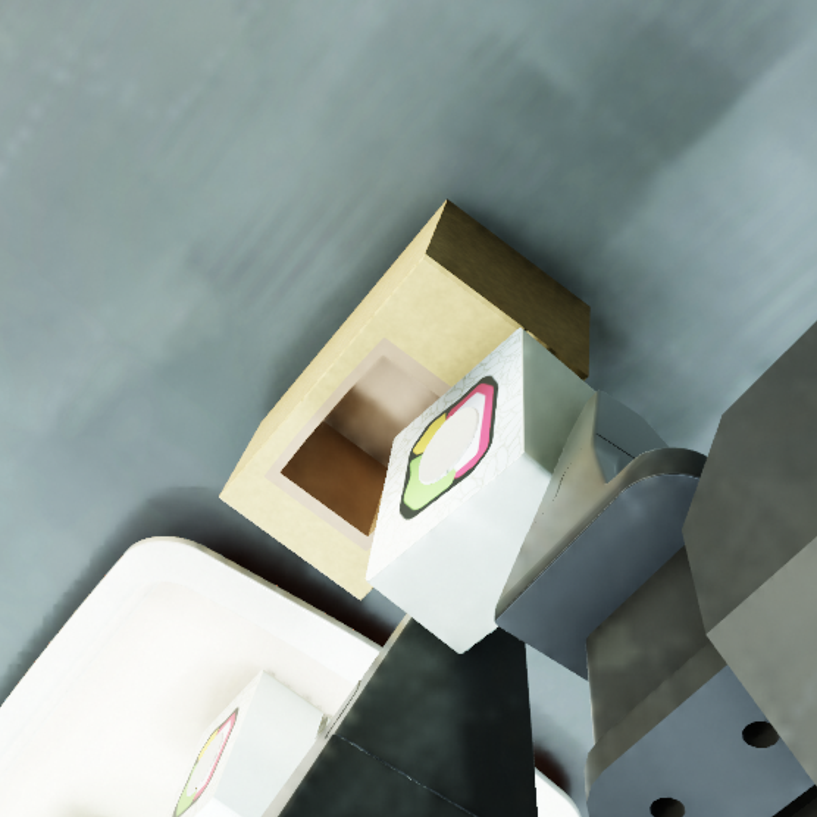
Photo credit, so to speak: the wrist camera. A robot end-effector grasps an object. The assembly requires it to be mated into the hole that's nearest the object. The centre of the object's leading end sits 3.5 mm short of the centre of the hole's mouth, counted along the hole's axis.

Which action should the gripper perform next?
Swing the object's rear end 5° left, pivoting on its leading end. Roll it 6° counterclockwise, as seen from its rear end. Shift the object 22.1 mm left and 19.9 mm away from the camera. Then guide it straight in.
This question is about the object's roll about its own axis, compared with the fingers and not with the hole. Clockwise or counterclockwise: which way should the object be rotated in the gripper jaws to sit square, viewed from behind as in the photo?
Counterclockwise
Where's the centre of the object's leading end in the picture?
[494, 416]
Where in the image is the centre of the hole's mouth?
[374, 449]
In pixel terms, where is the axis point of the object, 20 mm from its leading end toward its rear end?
[492, 485]
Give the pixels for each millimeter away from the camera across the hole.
3.8
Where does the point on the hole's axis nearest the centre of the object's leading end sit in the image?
[370, 460]
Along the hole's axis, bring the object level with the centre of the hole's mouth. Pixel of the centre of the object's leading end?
[496, 405]
